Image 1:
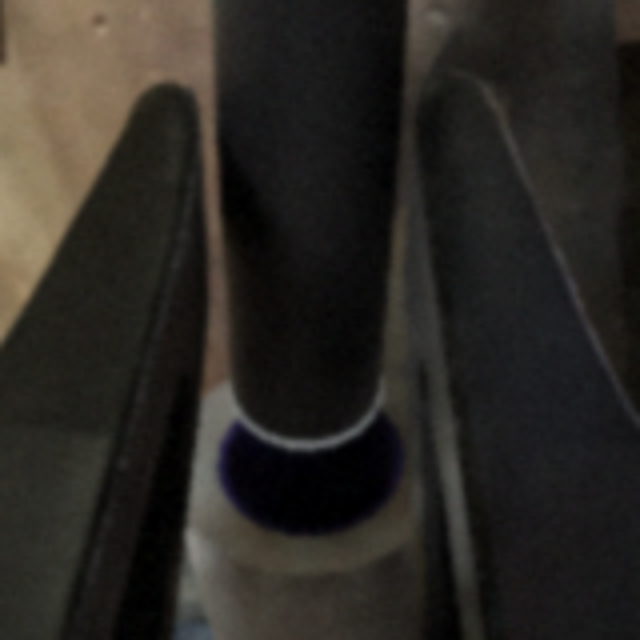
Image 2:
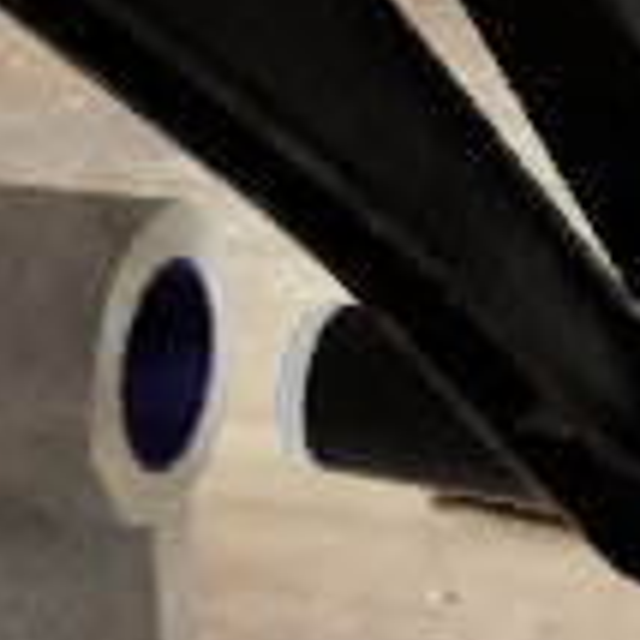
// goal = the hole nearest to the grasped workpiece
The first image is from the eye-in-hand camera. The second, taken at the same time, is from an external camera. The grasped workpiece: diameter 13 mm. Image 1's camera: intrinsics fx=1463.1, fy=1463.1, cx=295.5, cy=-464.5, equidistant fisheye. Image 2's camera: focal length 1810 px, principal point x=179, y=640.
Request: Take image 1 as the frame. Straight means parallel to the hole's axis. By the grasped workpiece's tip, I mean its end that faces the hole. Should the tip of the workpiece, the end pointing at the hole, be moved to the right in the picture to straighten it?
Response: Yes
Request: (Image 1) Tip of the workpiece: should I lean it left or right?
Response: Right.
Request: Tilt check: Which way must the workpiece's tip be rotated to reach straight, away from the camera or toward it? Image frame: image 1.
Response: The tip must be rotated 3.2° toward the camera.
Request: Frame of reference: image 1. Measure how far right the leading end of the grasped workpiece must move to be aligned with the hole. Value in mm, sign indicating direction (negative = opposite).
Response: 0
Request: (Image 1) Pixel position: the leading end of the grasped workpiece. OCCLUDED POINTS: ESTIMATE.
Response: x=305, y=400
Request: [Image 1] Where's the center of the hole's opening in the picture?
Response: x=310, y=460
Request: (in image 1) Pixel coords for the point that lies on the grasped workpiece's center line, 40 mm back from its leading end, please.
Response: x=308, y=100
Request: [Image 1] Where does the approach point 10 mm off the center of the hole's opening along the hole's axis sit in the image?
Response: x=303, y=403
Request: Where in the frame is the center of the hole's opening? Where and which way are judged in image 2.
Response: x=170, y=366
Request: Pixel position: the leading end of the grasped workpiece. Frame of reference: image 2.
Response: x=299, y=381
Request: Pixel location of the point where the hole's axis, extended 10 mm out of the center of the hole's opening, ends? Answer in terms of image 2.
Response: x=285, y=382
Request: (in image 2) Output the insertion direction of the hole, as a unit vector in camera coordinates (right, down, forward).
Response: [-0.90, -0.18, 0.40]
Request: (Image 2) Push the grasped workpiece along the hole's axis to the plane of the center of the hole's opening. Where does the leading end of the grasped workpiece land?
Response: x=167, y=363
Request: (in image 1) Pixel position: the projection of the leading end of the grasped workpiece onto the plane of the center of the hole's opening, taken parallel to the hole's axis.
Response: x=313, y=464
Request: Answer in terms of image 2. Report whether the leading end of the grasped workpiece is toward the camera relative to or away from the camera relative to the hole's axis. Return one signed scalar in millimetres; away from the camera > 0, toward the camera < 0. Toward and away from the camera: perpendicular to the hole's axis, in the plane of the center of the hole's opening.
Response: -1
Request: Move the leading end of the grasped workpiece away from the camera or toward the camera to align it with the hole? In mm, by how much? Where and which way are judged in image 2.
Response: away, 1 mm
